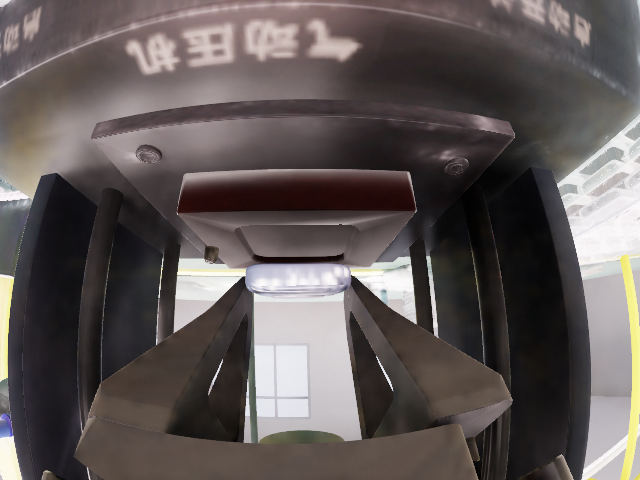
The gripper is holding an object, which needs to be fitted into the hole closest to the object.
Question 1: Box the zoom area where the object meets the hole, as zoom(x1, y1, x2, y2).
zoom(120, 120, 400, 400)
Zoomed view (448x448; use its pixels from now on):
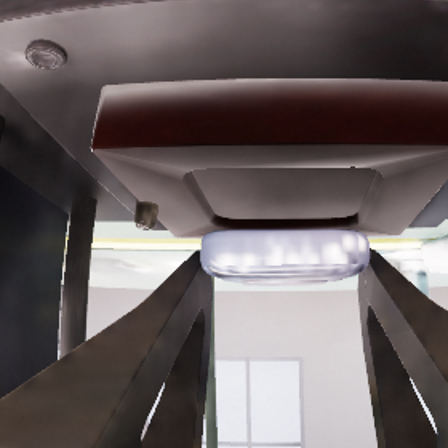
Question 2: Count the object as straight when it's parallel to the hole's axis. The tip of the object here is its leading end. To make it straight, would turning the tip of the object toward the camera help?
No
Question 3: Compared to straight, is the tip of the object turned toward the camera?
Yes
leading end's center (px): [283, 240]
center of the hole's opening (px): [284, 204]
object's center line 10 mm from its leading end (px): [283, 279]
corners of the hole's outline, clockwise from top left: [174, 169], [390, 167], [360, 228], [213, 229]
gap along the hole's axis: 10.5 mm
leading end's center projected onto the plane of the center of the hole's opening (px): [283, 201]
